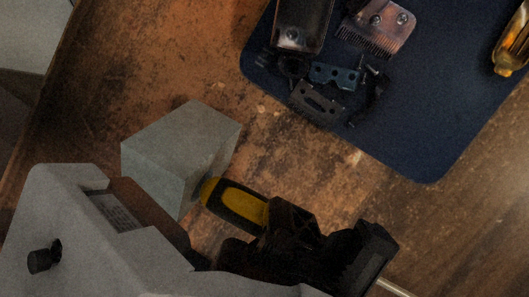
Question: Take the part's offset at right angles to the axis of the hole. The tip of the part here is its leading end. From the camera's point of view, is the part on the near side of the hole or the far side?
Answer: The near side.
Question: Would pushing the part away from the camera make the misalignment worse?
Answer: No
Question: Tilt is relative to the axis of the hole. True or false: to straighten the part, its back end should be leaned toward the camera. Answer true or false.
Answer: true
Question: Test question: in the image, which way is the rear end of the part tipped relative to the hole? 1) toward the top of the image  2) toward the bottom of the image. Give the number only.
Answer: 1
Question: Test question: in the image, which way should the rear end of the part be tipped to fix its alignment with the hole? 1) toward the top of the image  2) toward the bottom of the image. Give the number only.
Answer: 2
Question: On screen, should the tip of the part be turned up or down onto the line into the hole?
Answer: up
